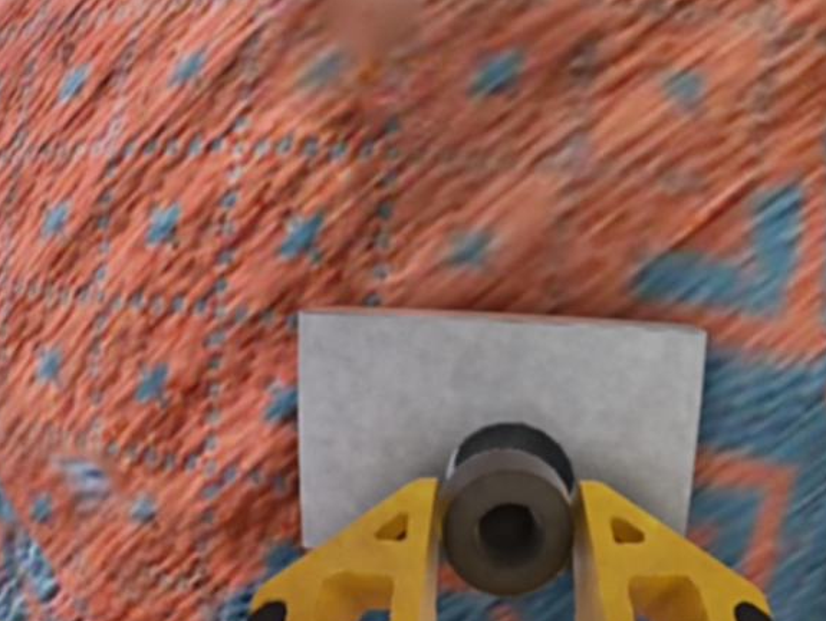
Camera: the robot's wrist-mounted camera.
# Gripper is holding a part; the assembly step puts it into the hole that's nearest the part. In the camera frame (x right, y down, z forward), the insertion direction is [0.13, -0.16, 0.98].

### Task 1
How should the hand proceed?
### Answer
Swing the part's tail end 10° left and 6° away from the camera, pivoting on its leading end. Move the part 2.2 mm towards the camera. Then slide it straight in.
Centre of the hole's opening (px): [509, 485]
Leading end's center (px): [502, 513]
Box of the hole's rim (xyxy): [446, 422, 574, 544]
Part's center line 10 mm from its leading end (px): [507, 530]
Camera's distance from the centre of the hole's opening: 13.7 cm
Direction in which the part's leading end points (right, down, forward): [-0.06, -0.11, 0.99]

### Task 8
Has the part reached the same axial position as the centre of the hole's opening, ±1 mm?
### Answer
No
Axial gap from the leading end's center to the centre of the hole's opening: 10.7 mm
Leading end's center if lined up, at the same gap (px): [504, 502]
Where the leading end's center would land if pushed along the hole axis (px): [508, 495]
